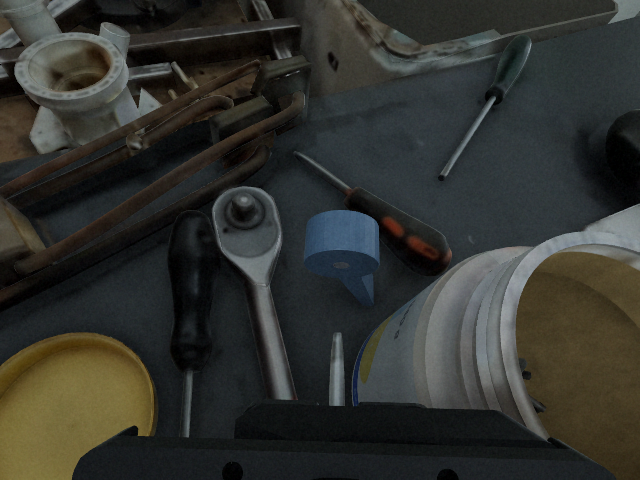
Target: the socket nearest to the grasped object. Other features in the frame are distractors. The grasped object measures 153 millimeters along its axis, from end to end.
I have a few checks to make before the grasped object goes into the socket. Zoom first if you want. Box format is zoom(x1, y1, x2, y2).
zoom(250, 230, 440, 420)
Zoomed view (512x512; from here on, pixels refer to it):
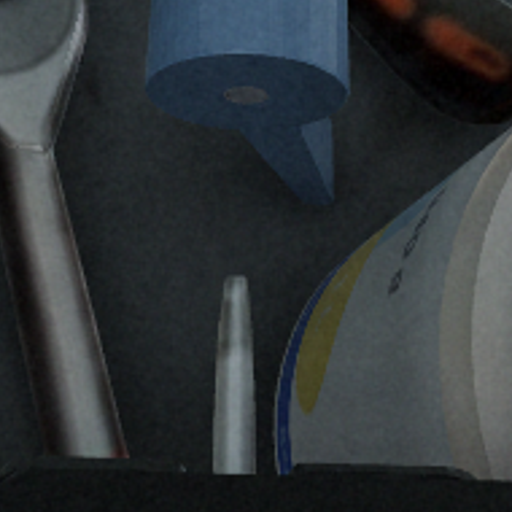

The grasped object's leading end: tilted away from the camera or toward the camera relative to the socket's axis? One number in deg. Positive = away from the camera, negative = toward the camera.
-9.2

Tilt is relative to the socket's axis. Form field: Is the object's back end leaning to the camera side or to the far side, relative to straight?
The back end leans 9.2° to the far side.

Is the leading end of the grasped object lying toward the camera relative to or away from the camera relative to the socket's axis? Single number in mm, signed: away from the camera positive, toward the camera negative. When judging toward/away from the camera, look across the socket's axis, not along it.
-2.0
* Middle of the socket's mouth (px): (246, 95)
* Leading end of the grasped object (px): (236, 275)
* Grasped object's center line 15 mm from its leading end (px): (235, 366)
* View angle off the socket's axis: 67.8 degrees
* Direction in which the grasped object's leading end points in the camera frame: [0.03, -0.96, 0.29]
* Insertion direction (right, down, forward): [0.05, -0.90, 0.44]
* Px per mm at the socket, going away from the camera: 2.0
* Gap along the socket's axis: 34.6 mm
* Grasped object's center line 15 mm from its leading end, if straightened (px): (233, 365)
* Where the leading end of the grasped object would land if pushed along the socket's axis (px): (241, 91)
